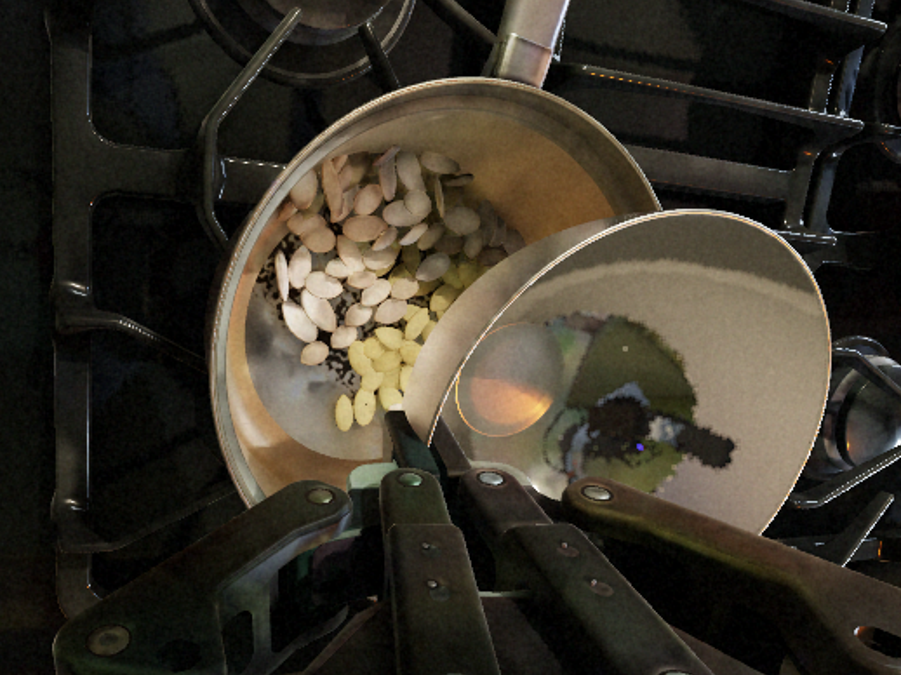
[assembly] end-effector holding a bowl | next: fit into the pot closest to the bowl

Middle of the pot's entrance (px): (471, 363)
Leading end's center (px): (509, 380)
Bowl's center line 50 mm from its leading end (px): (613, 442)
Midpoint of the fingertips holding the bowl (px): (408, 442)
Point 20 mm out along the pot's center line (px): (505, 374)
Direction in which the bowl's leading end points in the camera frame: [-0.27, -0.36, 0.89]
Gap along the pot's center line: 9.0 mm
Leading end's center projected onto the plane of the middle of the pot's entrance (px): (494, 375)
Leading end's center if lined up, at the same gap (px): (485, 367)
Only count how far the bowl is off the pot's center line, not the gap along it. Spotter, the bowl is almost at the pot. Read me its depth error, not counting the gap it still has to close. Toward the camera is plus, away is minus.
-10.5 mm
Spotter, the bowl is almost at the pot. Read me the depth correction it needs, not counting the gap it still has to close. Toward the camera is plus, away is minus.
+10.5 mm
